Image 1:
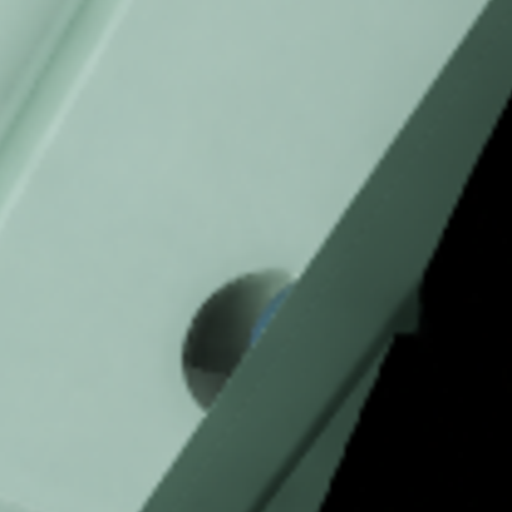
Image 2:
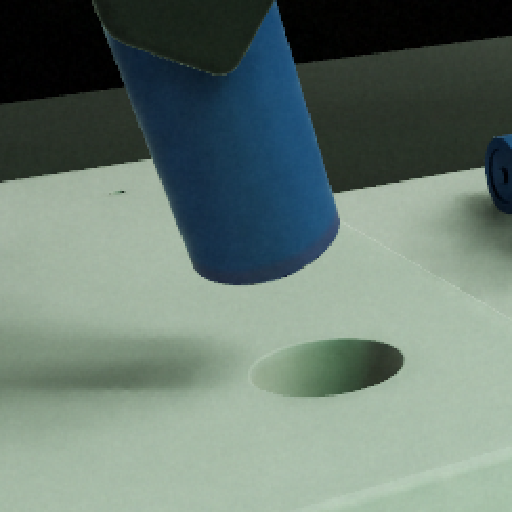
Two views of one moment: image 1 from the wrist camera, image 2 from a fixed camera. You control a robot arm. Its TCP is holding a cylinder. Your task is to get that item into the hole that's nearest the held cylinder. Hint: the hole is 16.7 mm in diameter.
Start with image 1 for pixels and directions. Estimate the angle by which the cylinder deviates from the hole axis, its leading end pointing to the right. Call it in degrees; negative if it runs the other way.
2.6
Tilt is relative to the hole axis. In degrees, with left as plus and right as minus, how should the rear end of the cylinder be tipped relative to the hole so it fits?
-2.6°
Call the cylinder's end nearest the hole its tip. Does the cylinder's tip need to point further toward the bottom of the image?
No
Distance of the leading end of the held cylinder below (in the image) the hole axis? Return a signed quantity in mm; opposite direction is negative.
-6
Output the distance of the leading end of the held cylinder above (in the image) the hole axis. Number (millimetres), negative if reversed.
6
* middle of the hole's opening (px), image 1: (265, 350)
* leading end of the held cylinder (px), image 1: (332, 359)
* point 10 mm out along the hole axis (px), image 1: (293, 392)
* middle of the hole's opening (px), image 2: (327, 365)
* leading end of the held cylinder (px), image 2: (266, 241)
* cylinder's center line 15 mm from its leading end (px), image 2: (225, 119)
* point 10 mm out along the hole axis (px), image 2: (319, 279)
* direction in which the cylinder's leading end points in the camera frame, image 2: [0.16, 0.81, 0.56]
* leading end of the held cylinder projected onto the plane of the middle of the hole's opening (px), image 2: (281, 380)
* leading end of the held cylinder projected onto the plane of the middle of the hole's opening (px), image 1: (283, 296)
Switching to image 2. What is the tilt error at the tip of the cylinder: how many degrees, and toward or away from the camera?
17.1° away from the camera
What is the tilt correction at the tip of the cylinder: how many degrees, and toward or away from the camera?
17.1° toward the camera
